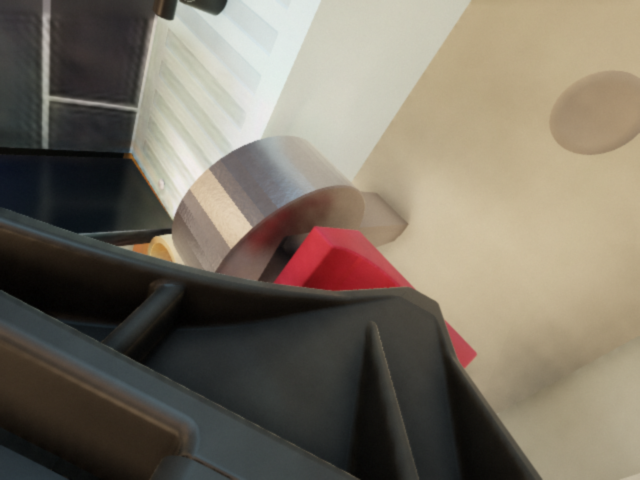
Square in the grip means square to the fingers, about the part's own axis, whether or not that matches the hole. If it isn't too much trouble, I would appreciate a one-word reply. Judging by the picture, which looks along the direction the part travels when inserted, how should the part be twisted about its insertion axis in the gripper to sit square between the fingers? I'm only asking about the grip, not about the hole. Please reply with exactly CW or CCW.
CCW
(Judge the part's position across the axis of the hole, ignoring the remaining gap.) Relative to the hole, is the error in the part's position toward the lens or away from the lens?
Toward the lens
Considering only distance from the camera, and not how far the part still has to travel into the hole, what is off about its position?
It is too close to the camera
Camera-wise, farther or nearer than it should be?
Nearer
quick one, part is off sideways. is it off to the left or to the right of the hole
to the right
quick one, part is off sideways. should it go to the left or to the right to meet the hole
to the left
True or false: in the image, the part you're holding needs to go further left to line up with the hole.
True
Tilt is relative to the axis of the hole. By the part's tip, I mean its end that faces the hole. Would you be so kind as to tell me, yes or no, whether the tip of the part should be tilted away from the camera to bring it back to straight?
No
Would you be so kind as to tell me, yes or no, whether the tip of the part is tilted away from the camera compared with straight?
Yes
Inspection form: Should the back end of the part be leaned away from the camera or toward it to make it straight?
The back end should be leaned 4° away from the camera.
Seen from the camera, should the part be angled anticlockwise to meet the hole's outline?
Yes
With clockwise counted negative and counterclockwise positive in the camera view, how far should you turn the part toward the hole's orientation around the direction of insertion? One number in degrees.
+9°
